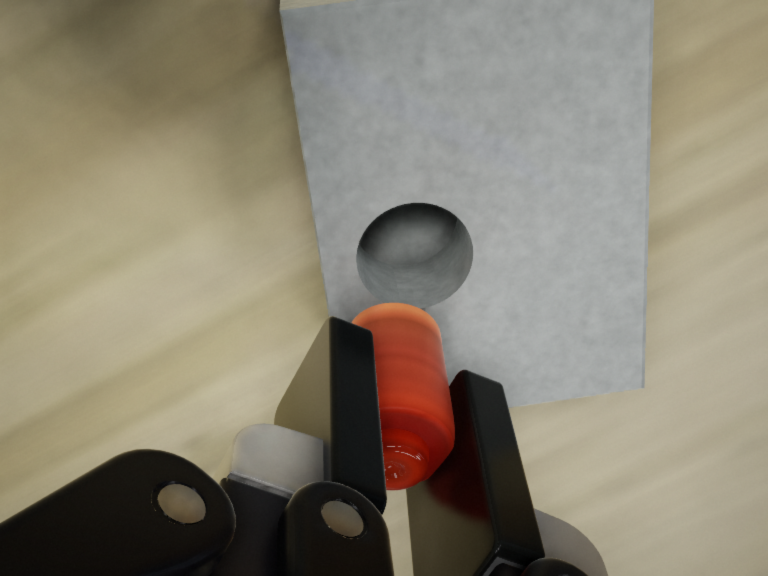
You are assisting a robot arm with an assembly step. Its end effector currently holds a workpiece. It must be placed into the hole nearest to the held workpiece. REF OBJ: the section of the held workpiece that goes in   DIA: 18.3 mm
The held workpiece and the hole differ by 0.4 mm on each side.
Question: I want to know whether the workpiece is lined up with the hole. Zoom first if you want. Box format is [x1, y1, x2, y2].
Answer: [180, 160, 590, 570]
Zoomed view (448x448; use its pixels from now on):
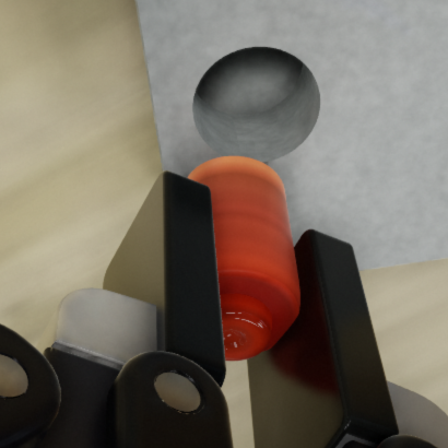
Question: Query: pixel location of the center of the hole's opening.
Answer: (256, 106)
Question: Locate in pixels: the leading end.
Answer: (233, 192)
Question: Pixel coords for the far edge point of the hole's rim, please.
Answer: (268, 161)
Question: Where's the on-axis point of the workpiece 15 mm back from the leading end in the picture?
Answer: (232, 265)
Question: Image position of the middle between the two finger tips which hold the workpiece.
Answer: (225, 264)
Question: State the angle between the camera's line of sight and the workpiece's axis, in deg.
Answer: 44
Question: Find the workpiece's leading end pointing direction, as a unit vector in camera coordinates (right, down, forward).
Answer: [0.02, -0.65, 0.76]
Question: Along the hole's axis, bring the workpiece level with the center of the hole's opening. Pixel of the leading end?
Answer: (232, 185)
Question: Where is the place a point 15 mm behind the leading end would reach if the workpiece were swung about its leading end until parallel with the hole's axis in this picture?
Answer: (244, 246)
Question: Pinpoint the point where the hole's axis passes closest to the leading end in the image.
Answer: (258, 112)
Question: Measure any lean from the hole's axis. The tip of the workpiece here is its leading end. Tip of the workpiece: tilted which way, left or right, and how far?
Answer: 9° to the right
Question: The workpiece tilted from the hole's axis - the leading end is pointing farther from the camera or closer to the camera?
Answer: Closer
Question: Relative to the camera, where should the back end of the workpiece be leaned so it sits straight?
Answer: Toward the camera
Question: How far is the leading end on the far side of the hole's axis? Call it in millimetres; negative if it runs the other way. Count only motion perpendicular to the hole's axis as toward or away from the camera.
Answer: +12.4
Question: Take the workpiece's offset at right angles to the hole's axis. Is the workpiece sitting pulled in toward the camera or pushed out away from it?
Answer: Pushed out away from the camera, 12.4 mm.
